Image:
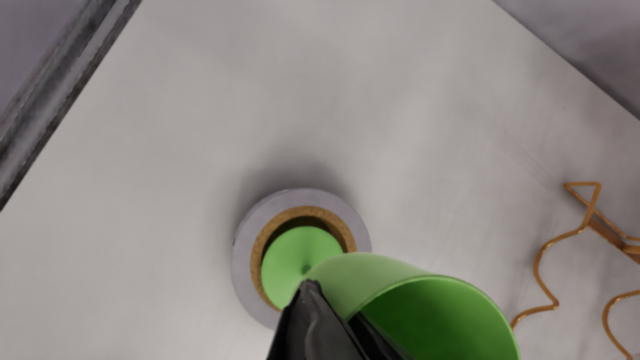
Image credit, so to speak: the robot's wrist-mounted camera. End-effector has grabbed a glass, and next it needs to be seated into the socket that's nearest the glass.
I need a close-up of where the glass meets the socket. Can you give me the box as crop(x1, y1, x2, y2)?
crop(200, 140, 420, 360)
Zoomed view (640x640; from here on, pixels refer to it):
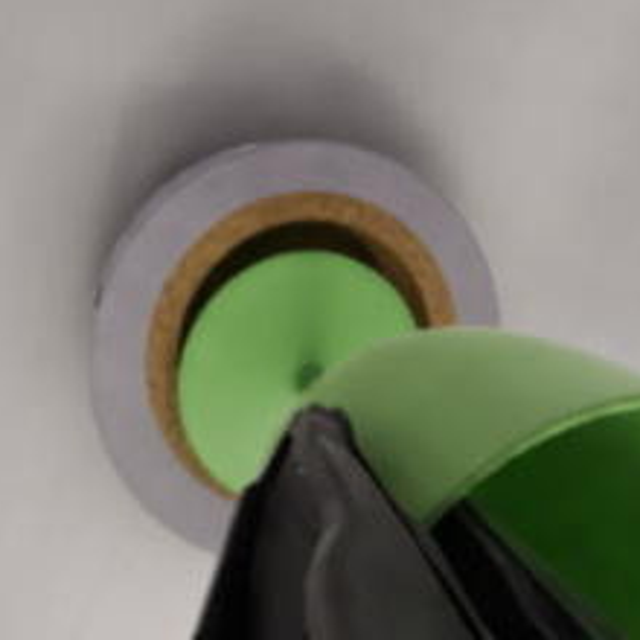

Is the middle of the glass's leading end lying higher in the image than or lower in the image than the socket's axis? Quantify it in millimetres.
6.8 mm lower

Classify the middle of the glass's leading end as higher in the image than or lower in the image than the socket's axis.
lower

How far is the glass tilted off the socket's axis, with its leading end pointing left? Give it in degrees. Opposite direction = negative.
1.3

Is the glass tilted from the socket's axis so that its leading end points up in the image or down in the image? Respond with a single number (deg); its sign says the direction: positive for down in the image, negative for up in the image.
-0.3

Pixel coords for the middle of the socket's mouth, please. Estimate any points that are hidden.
(309, 350)

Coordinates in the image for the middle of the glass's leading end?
(304, 376)

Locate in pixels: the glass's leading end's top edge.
(305, 250)

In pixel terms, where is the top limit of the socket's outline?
(309, 219)

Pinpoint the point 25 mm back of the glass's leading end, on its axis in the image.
(326, 400)

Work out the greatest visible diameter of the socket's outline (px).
269

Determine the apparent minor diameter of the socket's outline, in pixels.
249

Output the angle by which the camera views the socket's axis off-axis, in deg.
18.5

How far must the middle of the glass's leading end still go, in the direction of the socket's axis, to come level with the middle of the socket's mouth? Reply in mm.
Can't tell exactly at this size: roughly 0 to 20 mm. A closer look would help.

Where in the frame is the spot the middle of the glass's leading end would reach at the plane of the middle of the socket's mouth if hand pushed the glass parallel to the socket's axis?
(302, 373)

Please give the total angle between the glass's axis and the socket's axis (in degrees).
1.3
